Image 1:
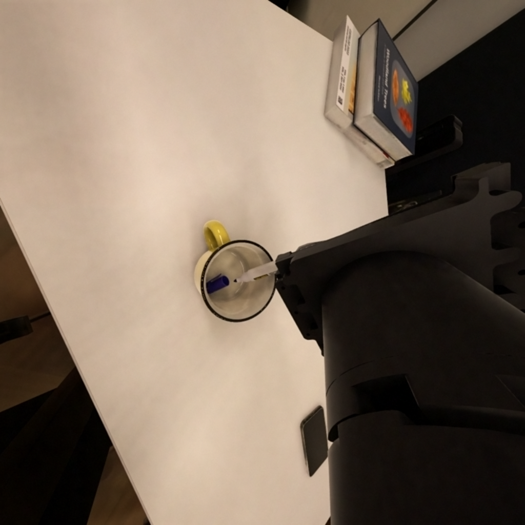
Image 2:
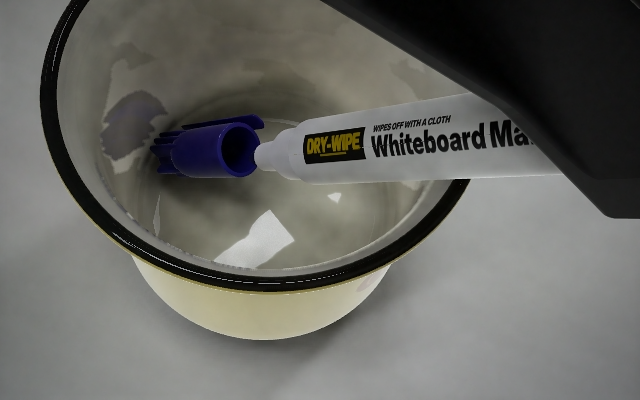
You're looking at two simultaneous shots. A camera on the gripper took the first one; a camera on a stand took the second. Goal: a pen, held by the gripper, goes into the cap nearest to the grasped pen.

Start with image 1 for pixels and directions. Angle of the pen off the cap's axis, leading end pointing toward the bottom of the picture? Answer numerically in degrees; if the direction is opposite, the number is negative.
-5.6
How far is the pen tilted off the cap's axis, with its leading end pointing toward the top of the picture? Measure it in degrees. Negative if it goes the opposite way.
5.6
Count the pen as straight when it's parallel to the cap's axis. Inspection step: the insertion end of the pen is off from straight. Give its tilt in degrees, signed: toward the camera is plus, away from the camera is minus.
-4.2°
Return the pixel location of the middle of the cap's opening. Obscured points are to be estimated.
(225, 280)
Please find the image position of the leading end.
(233, 281)
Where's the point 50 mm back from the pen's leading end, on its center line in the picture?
(264, 270)
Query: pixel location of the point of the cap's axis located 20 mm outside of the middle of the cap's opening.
(236, 275)
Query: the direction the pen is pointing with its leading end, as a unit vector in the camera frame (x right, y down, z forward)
[-0.84, 0.32, 0.43]
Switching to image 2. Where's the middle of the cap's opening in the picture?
(240, 149)
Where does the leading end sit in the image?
(250, 158)
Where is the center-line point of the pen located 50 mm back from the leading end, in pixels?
(378, 145)
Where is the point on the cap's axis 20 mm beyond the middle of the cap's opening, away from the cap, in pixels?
(286, 145)
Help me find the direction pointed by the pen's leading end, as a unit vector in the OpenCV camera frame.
[-0.61, 0.00, 0.80]
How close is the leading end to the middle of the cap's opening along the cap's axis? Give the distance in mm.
11.5 mm
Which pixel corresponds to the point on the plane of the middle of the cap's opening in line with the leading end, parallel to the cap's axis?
(225, 160)
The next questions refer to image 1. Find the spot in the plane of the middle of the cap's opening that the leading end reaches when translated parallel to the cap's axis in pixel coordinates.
(227, 284)
